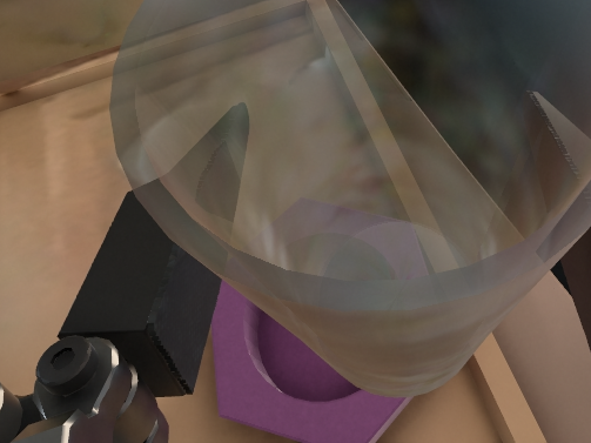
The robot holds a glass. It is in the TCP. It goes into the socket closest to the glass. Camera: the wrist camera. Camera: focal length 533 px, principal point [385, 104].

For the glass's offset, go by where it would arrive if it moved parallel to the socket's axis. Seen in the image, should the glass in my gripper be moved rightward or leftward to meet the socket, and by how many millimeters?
Leftward, 29.8 mm
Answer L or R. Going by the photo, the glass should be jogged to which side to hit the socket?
L
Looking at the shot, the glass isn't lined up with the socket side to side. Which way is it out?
Right
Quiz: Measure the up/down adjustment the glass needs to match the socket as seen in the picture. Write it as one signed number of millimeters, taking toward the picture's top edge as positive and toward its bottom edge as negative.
+4.5 mm
